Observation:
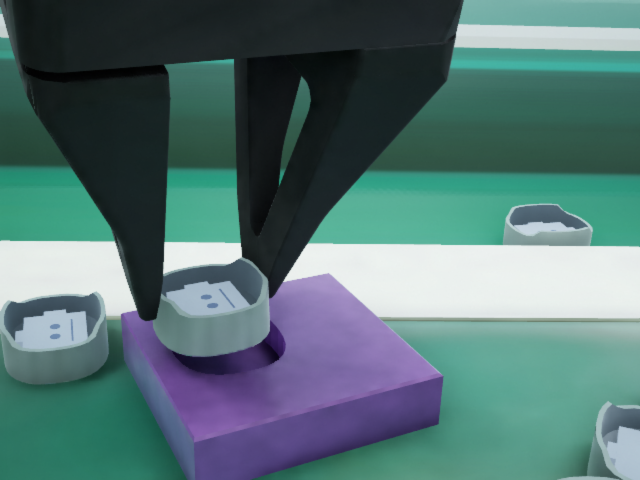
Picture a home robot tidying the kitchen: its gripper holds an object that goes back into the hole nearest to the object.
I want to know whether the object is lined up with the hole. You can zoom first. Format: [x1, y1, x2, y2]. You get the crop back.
[100, 140, 370, 410]
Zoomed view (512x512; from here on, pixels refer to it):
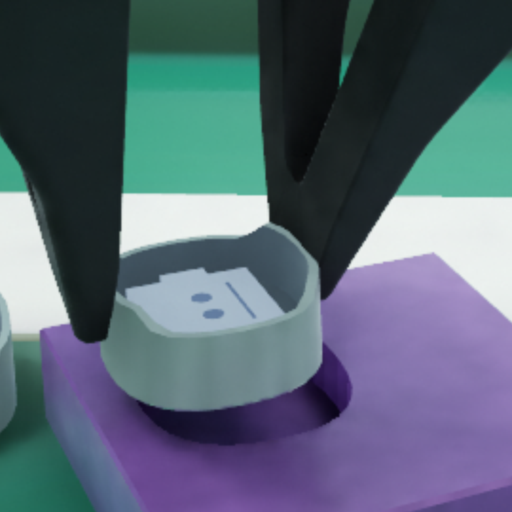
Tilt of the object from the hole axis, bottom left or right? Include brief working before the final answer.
Bottom at [210, 354]
10 mm back along its center line: [205, 278]
If it were straight, that would be at [209, 280]
The difference has a component of 3.3 px left
At about 8.52 px/mm, that's 3.3 / 8.52 = 0.4 mm
Its upper end leans asin(0.4 / 10) = 2° that way, so its bottom points right
Final answer: right
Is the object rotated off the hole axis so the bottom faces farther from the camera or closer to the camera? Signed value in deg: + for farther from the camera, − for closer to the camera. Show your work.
If it were straight, the object would be seen about 60° from end-on
It's seen about 63° from end-on
Its upper end leans 63 - 60 = 3° farther from the camera, so its bottom points closer to the camera
Final answer: -3
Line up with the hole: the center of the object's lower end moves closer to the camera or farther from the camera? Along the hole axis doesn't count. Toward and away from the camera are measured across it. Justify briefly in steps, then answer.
Bottom at [210, 354], hole at [238, 377]
Gap along the axis ≈ 4.8 mm
Pushed straight in, it lands at [211, 388]
Its miss has a component of 10.6 px closer to the camera
Scale that way ≈ 4.2 px/mm
Offset = 10.6 / 4.2 = 2.5 mm
Final answer: farther
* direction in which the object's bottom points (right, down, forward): [0.01, 0.93, 0.36]
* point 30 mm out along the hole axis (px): [234, 153]
